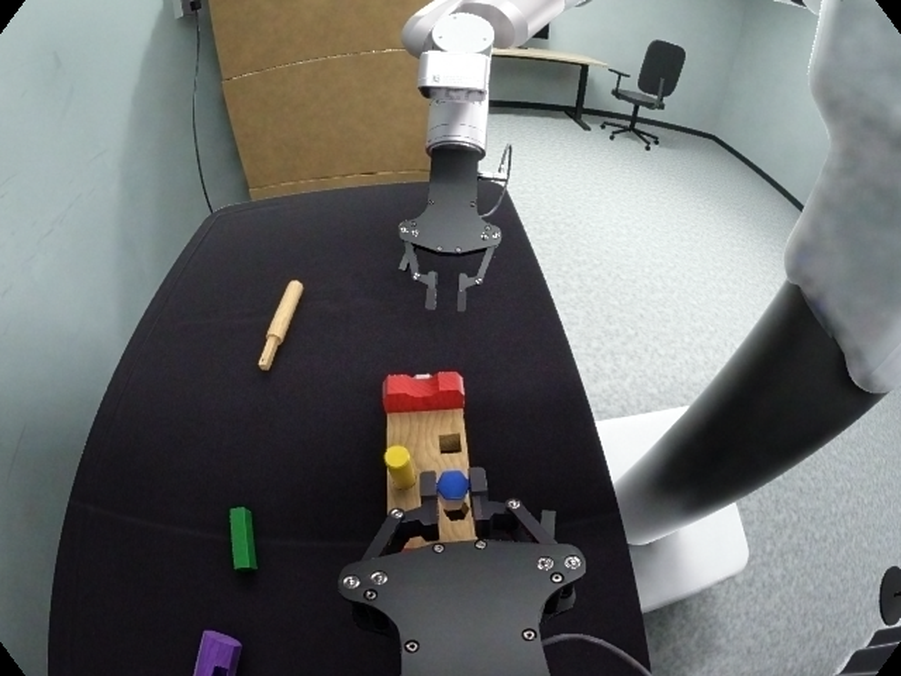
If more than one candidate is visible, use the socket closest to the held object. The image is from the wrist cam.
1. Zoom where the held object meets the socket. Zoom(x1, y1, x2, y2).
zoom(350, 400, 500, 550)
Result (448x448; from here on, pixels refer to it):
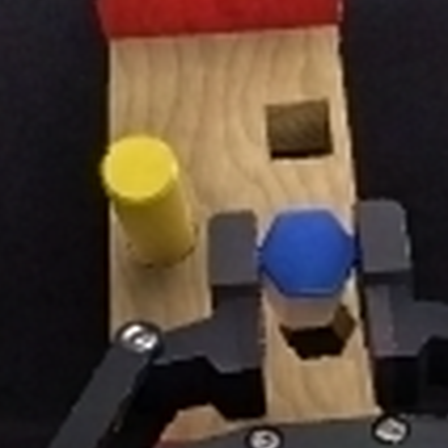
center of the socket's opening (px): [317, 325]
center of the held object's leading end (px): [304, 293]
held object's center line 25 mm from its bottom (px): [305, 276]
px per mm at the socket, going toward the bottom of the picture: 4.2

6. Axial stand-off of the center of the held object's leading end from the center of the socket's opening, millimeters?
Unclear when looking along the axis: roughly 13 to 40 mm. A look from the side would help.
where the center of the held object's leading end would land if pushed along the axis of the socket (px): [304, 318]

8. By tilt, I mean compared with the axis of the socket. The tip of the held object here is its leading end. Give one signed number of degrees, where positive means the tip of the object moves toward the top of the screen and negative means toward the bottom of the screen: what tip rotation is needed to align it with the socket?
-9

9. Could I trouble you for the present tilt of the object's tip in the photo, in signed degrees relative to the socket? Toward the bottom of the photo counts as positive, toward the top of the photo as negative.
-9°

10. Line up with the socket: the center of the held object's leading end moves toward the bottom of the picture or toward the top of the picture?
down

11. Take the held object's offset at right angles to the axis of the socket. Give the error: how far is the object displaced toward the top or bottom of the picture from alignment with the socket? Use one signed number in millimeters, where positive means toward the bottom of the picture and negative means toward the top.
-2 mm

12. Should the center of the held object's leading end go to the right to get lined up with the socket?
yes

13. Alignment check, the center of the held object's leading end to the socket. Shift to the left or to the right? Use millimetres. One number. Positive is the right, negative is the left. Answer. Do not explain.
3
